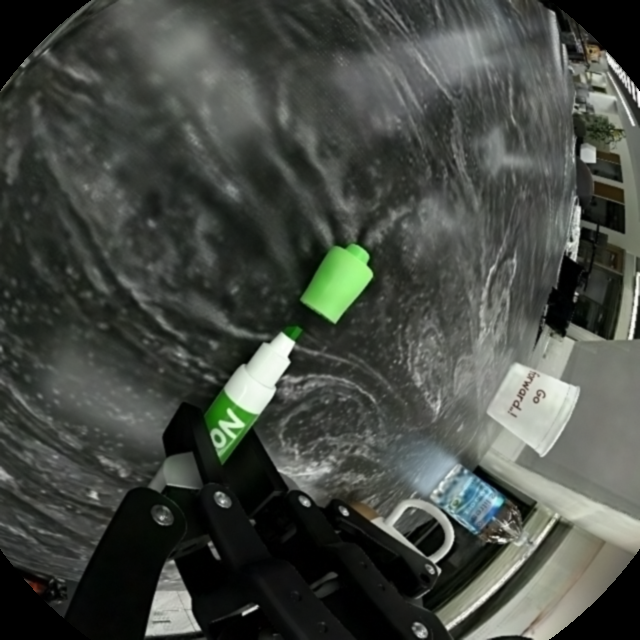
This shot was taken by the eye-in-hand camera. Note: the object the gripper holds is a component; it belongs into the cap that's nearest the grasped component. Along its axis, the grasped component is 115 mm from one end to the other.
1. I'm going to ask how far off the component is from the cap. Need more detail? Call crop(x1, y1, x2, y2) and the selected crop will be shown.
crop(220, 260, 360, 400)
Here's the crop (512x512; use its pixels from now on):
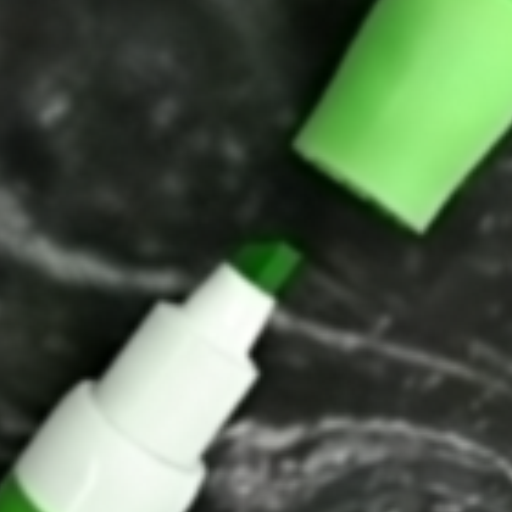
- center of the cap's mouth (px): [355, 190]
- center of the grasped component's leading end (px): [285, 243]
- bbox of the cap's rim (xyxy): [303, 153, 409, 227]
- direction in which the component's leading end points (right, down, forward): [0.59, -0.80, 0.06]
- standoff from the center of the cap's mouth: 8.3 mm
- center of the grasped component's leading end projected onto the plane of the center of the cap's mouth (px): [333, 173]
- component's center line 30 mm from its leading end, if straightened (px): [118, 488]

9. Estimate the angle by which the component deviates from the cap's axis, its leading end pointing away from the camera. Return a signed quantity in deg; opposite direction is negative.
2

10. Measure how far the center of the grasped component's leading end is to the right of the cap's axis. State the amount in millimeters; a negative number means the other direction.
-2.7

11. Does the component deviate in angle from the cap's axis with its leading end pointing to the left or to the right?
right

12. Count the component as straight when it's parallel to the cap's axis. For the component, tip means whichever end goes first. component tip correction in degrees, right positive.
-2
